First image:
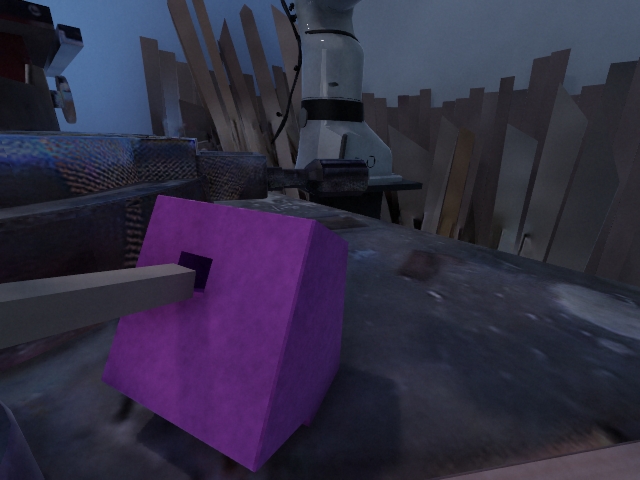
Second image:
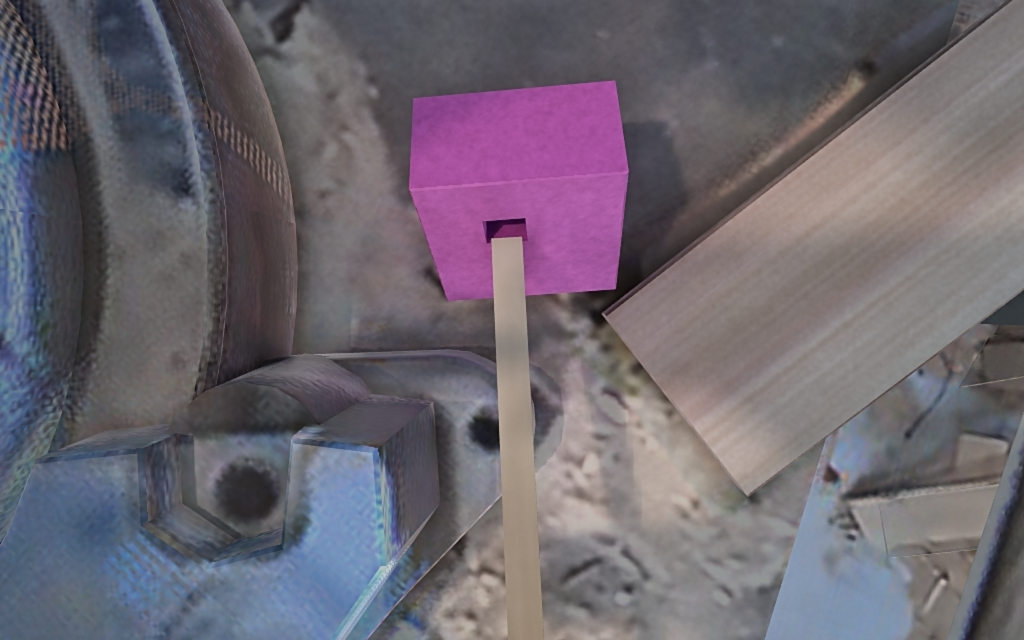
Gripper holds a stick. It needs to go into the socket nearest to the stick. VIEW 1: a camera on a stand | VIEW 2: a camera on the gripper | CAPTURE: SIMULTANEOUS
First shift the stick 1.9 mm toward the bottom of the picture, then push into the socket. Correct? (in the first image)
No. That move goes the wrong way. Swing the stick's tail end 12° toward the top of the picture and 2° to the near side, pivoting on its leading end. Shift the stick 1.9 mm toward the top of the picture. Then push it straight in.
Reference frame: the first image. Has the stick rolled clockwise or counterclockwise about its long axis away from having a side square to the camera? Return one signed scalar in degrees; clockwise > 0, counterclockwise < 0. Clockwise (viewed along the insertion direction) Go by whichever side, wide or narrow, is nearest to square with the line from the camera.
23
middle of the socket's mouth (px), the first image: [191, 273]
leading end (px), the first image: [182, 280]
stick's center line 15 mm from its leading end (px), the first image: [120, 291]
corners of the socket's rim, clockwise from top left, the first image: [181, 250], [212, 259], [202, 298], [170, 287]
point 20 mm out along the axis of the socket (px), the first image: [113, 266]
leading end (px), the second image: [507, 242]
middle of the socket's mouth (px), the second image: [505, 231]
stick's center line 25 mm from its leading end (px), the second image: [511, 333]
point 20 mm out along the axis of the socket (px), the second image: [507, 296]
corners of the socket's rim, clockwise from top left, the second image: [482, 221], [525, 218], [527, 240], [486, 243]
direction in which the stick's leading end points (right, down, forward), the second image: [-0.05, -0.96, 0.27]
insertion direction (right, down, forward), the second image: [-0.03, -0.88, 0.47]
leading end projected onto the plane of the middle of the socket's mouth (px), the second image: [507, 235]
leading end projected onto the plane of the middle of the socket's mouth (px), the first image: [190, 280]
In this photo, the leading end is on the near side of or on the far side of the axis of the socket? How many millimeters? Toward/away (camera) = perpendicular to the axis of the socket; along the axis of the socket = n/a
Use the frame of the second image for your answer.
1.8 mm to the far side
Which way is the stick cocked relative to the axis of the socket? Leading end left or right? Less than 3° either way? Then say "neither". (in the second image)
neither
